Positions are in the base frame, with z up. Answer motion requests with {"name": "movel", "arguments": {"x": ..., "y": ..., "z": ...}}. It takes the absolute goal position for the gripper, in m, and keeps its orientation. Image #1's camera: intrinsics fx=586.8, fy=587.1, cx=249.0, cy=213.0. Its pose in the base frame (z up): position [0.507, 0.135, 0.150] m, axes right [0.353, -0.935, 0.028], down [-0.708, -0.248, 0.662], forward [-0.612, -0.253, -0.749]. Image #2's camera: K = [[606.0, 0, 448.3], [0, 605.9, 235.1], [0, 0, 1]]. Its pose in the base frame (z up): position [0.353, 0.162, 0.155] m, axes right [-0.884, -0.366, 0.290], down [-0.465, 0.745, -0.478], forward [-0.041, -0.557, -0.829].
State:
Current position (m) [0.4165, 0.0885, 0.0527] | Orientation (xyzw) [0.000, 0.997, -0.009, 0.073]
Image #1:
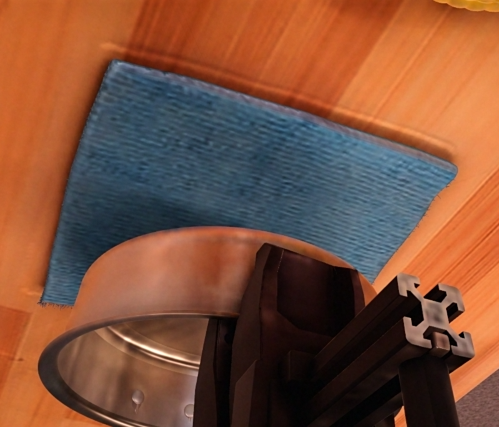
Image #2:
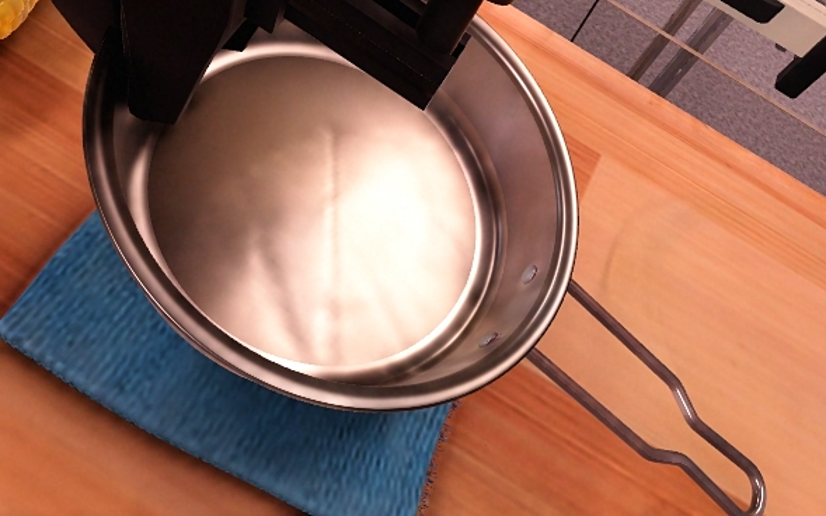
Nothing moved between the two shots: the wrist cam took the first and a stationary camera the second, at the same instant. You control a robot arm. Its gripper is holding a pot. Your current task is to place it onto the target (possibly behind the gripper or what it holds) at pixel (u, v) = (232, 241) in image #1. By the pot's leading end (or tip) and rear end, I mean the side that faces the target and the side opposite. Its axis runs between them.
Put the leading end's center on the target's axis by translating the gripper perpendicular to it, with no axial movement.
{"name": "movel", "arguments": {"x": 0.4175, "y": 0.0888, "z": 0.0527}}
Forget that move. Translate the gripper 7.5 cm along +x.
{"name": "movel", "arguments": {"x": 0.4915, "y": 0.0885, "z": 0.0527}}
